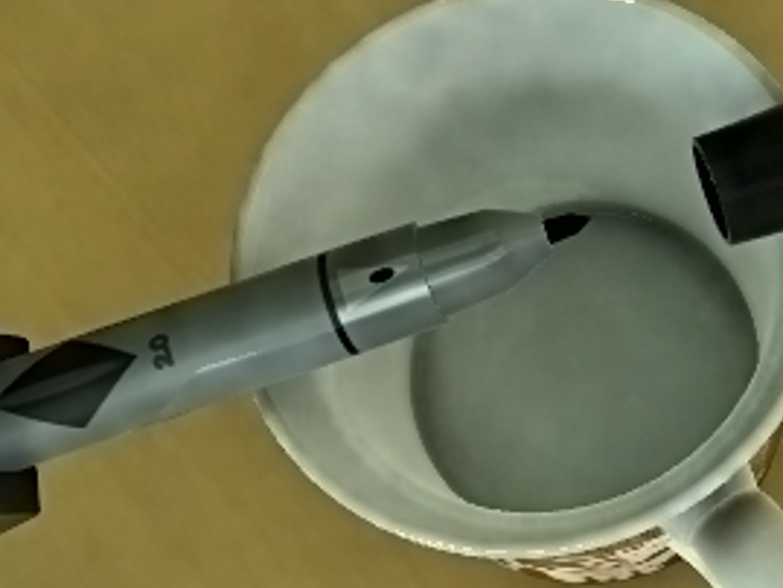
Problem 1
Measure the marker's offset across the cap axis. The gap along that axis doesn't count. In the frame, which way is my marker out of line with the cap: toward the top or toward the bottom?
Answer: top
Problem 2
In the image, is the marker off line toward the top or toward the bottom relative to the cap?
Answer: Toward the top
